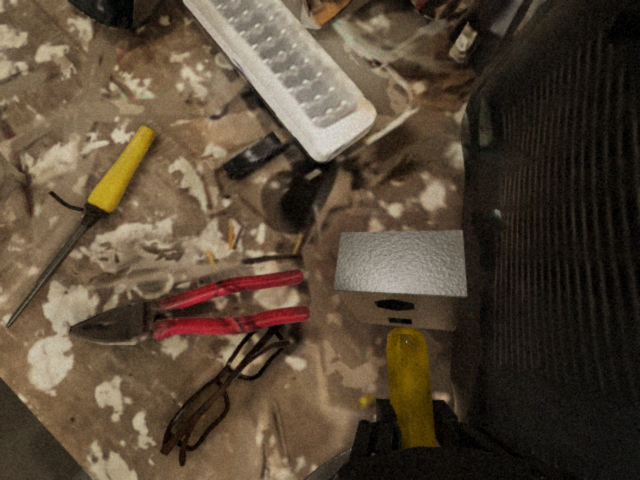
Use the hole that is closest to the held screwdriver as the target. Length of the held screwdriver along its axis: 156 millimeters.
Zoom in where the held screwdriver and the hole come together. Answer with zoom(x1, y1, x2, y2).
zoom(270, 220, 530, 480)
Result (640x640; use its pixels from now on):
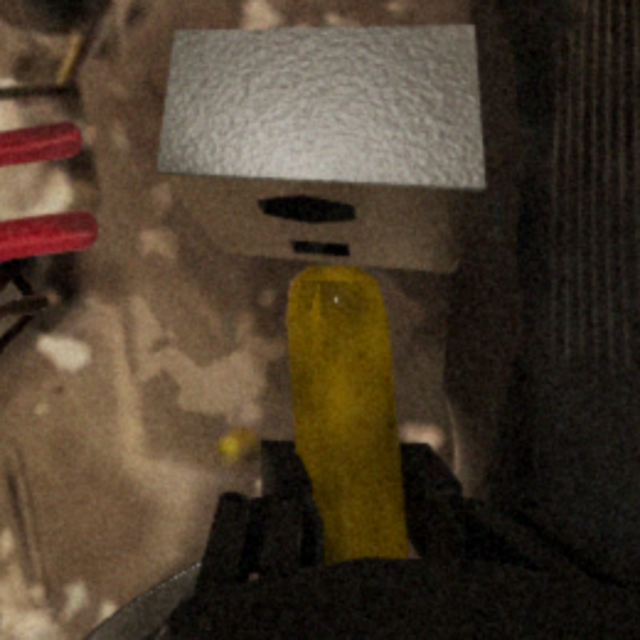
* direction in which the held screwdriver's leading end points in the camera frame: [0.02, -0.95, 0.30]
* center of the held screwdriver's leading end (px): (333, 265)
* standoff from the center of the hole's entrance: 14 mm
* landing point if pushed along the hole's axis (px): (335, 212)
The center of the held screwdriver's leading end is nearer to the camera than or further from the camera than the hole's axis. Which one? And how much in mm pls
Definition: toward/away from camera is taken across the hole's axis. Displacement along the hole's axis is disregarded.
Hard to tell from this view: somewhere between 7 mm nearer and 4 mm further. I'd look again from closer, or from another side.
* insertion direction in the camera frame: [0.15, -0.89, 0.43]
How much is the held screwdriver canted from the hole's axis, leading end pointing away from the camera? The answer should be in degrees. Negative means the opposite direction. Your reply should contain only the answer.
-10
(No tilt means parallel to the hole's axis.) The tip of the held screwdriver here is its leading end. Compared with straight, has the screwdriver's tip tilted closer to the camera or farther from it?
Closer to the camera.
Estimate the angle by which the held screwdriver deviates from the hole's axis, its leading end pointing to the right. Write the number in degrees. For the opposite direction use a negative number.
-5
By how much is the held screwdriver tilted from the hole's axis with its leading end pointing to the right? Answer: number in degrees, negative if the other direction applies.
-5
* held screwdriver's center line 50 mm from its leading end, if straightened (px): (328, 488)
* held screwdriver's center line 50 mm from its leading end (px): (346, 485)
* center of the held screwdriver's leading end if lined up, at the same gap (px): (304, 262)
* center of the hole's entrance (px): (306, 210)
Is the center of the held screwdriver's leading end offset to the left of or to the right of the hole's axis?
right
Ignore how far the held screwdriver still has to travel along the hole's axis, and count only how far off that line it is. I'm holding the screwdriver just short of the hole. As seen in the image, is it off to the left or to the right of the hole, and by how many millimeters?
To the right, 7 mm
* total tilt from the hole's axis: 11°
